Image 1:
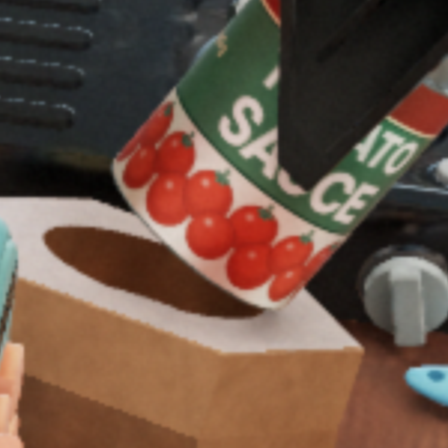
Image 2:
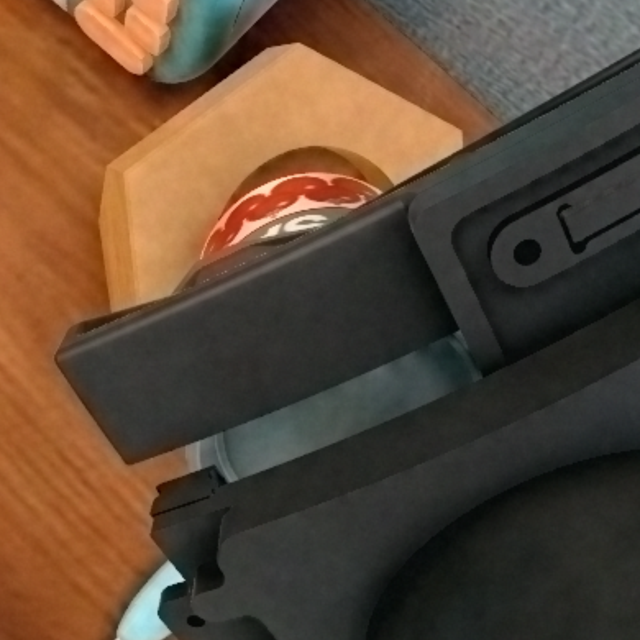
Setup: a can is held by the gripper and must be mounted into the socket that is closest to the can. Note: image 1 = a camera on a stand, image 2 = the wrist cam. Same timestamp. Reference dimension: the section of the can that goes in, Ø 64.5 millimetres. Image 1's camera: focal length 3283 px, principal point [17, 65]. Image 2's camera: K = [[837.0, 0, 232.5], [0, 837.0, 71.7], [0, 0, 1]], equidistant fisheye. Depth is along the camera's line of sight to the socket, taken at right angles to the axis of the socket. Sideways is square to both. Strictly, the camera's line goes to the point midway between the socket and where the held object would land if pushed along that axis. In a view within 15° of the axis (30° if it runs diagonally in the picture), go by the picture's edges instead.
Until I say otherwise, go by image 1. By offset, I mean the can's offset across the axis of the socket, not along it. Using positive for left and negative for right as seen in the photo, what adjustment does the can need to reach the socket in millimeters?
+8.9 mm

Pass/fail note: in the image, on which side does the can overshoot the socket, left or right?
Right

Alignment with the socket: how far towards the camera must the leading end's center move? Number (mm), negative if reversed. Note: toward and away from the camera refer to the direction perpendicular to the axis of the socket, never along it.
-2.7

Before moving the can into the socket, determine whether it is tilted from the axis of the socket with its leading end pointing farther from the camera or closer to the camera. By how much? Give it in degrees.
4 degrees farther
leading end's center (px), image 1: [199, 233]
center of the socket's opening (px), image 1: [154, 271]
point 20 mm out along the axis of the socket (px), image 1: [175, 207]
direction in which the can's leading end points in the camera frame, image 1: [-0.61, 0.74, 0.27]
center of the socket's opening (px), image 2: [316, 257]
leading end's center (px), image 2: [312, 281]
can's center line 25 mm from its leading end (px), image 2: [323, 320]
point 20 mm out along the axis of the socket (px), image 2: [347, 268]
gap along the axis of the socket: 15.4 mm
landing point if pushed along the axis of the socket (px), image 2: [290, 271]
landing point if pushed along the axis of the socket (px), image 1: [182, 283]
